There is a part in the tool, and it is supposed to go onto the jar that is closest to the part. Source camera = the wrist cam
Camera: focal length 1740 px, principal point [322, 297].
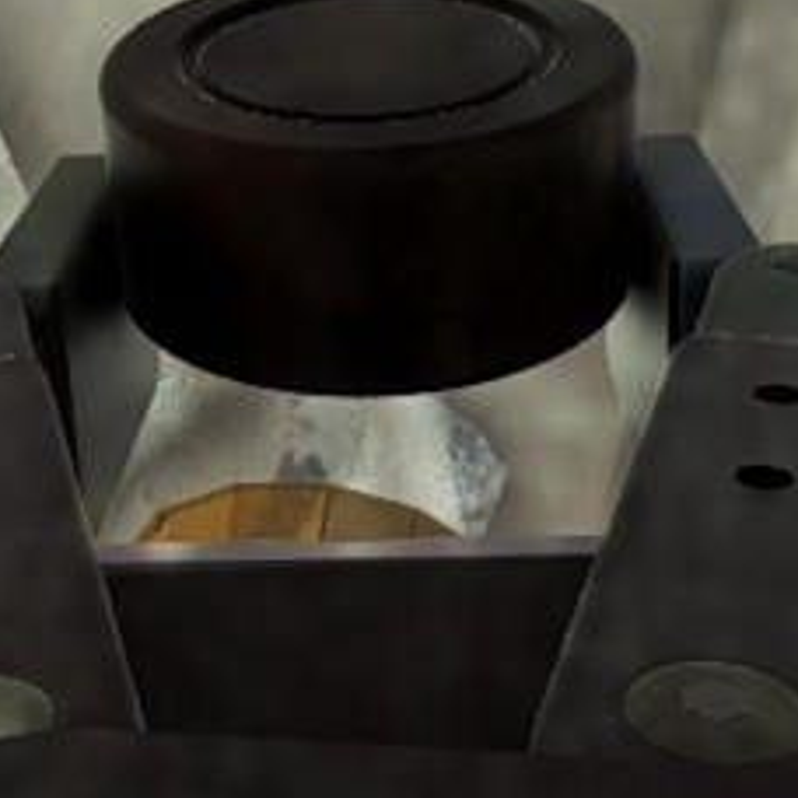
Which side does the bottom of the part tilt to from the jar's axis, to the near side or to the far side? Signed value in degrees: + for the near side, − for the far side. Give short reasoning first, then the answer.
If it were straight, the part would be seen about 66° from end-on
It's seen about 62° from end-on
Its tail end leans 66 - 62 = 4° to the near side, so its bottom points to the far side
Answer: -4
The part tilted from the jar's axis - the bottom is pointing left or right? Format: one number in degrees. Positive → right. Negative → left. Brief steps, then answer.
Bottom at [376, 261]
10 mm back along its center line: [372, 154]
If it were straight, that would be at [393, 153]
The difference has a component of 20.6 px left
At about 12.02 px/mm, that's 20.6 / 12.02 = 1.7 mm
Its tail end leans asin(1.7 / 10) = 10° that way, so its bottom points right
Answer: 10
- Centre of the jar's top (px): [322, 589]
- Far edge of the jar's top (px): [339, 484]
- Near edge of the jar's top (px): [301, 720]
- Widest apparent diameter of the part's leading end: 513 px
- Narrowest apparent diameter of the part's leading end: 243 px
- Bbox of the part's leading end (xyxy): [121, 155, 632, 399]
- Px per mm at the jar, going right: 10.6
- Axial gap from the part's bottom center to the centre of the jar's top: 34.3 mm
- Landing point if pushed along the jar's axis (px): [321, 589]
